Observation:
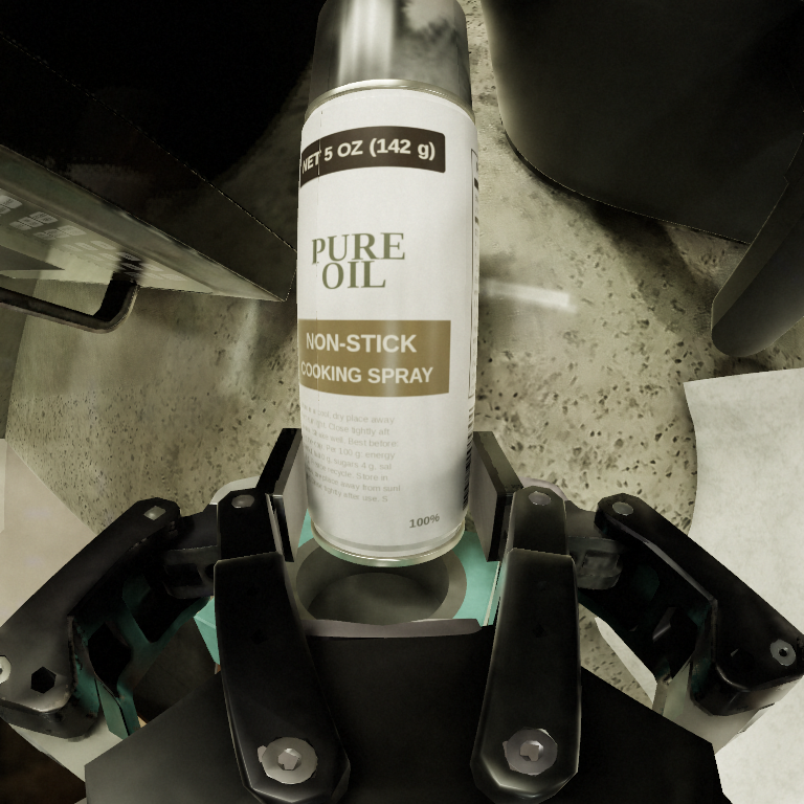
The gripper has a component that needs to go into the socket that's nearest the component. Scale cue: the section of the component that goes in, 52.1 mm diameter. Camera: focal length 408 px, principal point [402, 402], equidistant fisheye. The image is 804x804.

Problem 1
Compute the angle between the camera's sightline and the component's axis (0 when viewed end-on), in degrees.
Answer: 60

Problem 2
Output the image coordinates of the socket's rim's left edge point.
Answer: [296, 576]

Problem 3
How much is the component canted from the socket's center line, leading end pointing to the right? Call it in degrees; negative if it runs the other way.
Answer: -1

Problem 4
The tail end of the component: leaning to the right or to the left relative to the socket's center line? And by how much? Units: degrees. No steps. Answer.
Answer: 1° right

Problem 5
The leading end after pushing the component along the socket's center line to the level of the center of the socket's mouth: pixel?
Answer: [388, 568]

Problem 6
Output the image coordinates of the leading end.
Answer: [387, 523]

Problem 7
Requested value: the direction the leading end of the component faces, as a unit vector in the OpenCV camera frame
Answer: [-0.01, 0.97, 0.23]

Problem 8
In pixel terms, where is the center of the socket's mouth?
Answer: [372, 576]

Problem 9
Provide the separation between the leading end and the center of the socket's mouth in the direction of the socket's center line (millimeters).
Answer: 20.8

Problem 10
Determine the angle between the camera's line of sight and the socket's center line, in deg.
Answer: 47

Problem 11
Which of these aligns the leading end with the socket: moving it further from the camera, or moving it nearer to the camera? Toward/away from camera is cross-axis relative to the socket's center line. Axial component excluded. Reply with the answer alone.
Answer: Nearer

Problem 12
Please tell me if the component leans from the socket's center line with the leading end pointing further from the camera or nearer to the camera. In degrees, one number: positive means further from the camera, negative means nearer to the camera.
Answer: -6

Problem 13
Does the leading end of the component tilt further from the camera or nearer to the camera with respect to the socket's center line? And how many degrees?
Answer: 6° nearer
